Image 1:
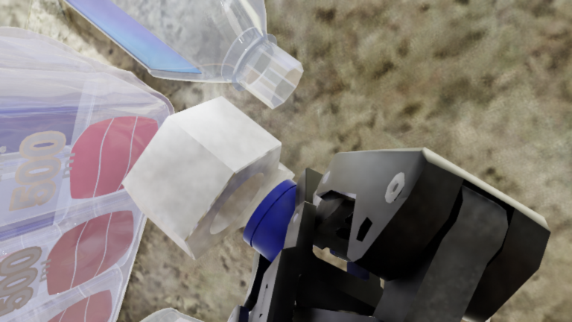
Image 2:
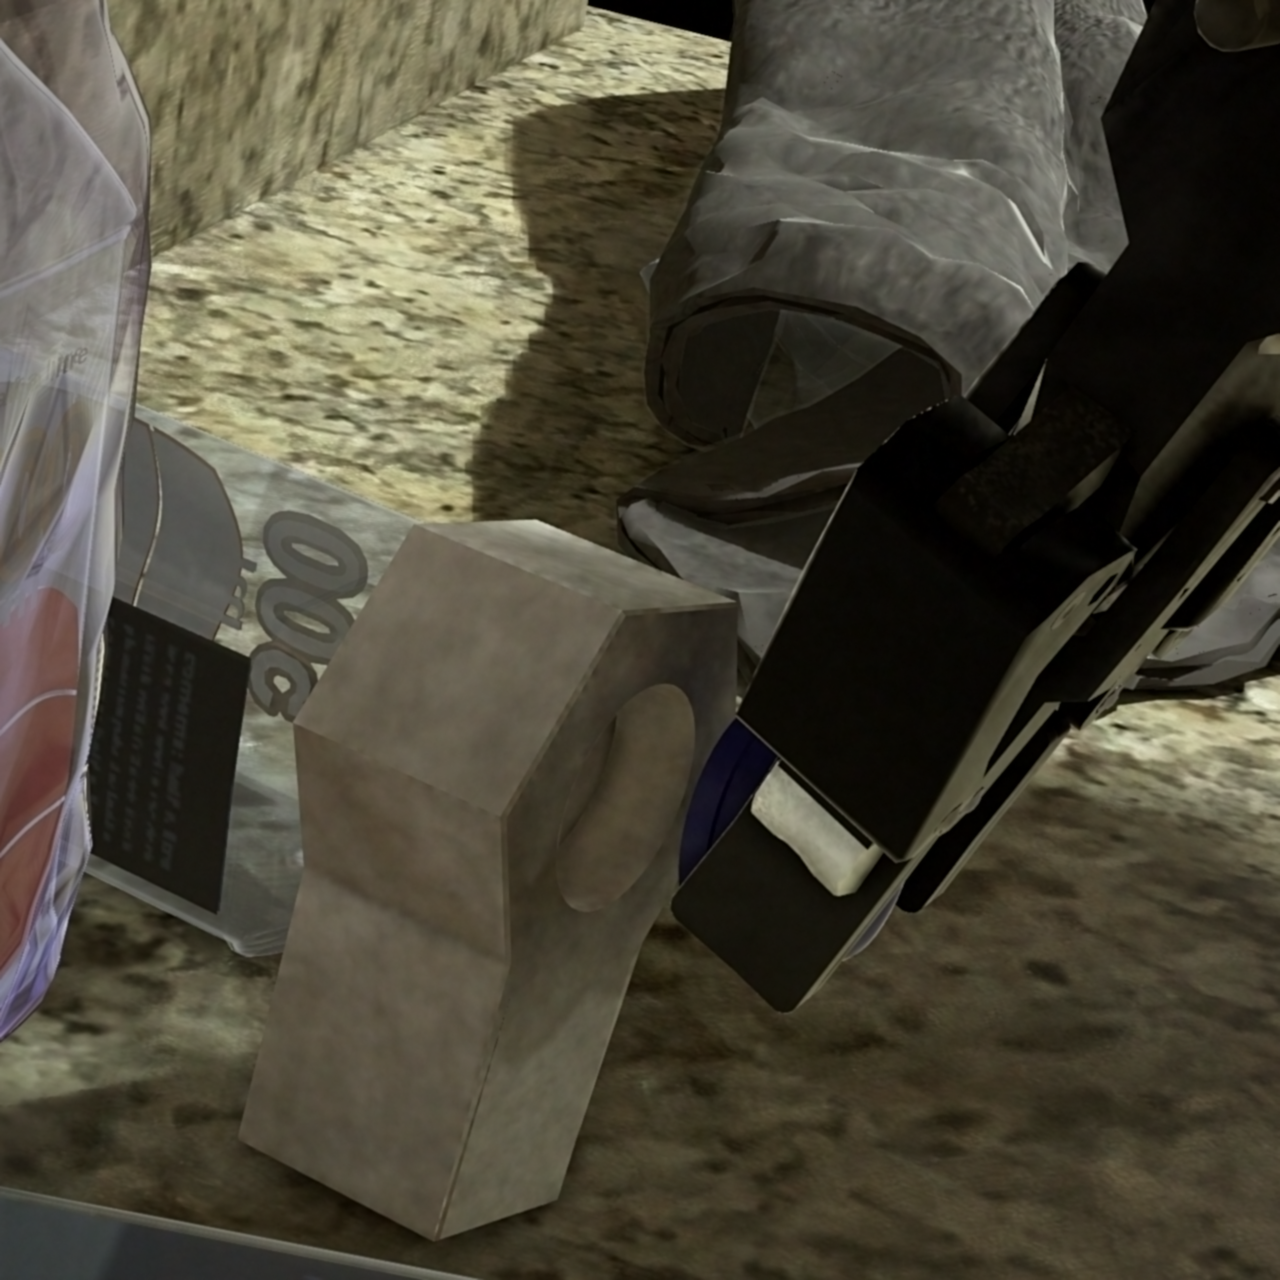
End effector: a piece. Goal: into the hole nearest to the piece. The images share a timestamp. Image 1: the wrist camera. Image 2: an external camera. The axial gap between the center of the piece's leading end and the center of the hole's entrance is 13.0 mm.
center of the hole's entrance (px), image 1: [237, 203]
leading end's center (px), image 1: [268, 210]
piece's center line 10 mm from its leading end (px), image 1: [287, 225]
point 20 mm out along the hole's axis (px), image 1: [273, 233]
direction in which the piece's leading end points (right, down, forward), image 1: [-0.77, -0.56, 0.30]
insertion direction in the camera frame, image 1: [-0.76, -0.61, 0.23]
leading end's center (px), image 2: [735, 812]
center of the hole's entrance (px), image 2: [626, 798]
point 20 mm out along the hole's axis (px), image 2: [749, 852]
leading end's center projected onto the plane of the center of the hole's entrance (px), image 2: [657, 777]
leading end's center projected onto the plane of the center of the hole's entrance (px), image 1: [245, 190]

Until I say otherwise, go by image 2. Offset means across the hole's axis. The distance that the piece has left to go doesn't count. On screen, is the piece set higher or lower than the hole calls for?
higher

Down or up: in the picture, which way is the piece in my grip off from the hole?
up

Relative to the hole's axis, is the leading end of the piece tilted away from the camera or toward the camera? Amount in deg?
1° toward

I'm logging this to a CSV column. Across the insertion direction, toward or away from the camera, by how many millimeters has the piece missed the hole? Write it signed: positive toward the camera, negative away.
-6.1

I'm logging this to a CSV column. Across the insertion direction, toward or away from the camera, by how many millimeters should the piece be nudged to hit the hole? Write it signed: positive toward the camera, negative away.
6.1

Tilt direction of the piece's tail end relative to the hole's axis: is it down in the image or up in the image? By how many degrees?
5° up

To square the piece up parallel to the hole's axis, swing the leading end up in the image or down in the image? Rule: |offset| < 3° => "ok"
up
